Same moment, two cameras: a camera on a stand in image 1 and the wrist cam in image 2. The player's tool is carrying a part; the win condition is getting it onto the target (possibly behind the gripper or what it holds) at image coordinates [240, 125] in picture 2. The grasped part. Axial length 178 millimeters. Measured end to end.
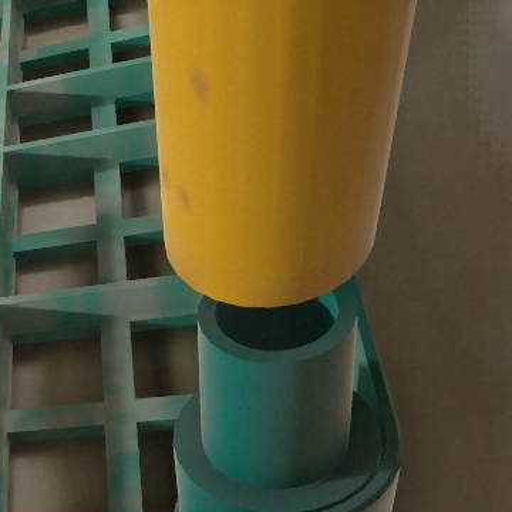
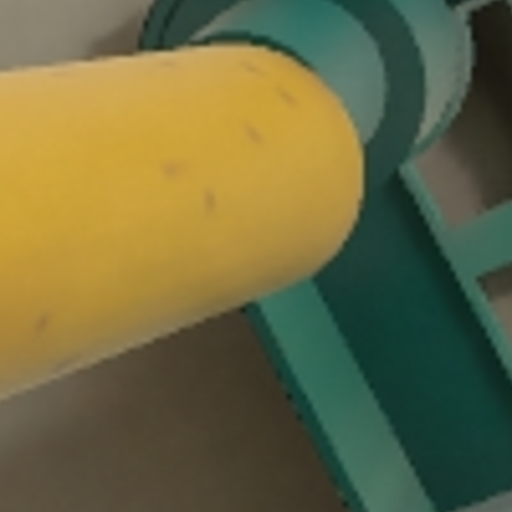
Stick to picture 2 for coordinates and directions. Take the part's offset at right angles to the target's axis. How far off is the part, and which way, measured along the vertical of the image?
1.6 mm toward the bottom

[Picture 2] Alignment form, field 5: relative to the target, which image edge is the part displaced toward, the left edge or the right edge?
Right edge

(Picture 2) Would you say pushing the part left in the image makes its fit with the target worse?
No

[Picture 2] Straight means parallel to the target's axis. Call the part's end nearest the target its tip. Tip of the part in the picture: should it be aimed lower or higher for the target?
higher

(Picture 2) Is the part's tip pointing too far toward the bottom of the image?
Yes

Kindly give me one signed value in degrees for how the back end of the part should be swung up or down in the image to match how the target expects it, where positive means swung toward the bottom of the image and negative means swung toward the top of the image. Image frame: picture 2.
+6°

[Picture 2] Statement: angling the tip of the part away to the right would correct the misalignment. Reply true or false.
false

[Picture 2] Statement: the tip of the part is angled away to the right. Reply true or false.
true
